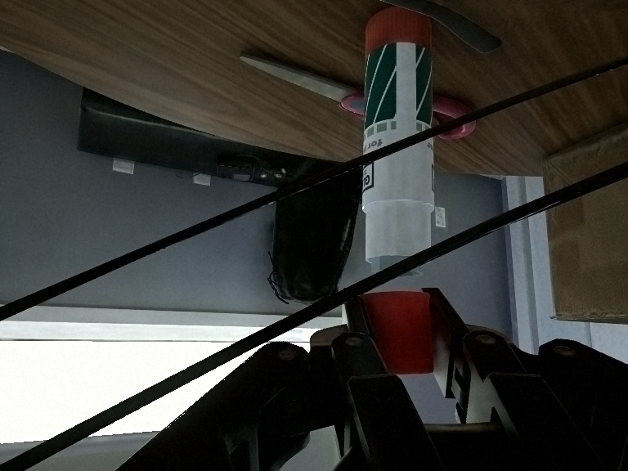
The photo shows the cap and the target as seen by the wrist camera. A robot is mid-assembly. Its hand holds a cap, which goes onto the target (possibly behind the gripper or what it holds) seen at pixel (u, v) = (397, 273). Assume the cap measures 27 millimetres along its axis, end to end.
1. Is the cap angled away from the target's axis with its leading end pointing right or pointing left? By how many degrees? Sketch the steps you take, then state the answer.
Leading end at (392, 296)
20 mm back along its center line: (395, 353)
If it were straight, that would be at (392, 353)
The difference has a component of 3.7 px right
At about 2.91 px/mm, that's 3.7 / 2.91 = 1.3 mm
Its rear end leans asin(1.3 / 20) = 4° that way, so its leading end points left
Answer: left, 4°
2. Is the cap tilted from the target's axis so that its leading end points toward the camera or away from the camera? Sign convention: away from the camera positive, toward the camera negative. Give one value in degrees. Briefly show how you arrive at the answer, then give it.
If it were straight, the cap would be seen about 85° from end-on
It's seen about 83° from end-on
Its rear end leans 85 - 83 = 2° toward the camera, so its leading end points away from the camera
Answer: 2
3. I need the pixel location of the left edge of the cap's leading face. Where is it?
(355, 297)
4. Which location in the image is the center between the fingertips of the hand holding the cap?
(388, 312)
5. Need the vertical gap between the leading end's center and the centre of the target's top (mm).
8.2 mm
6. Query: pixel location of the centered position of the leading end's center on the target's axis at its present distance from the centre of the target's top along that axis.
(397, 296)
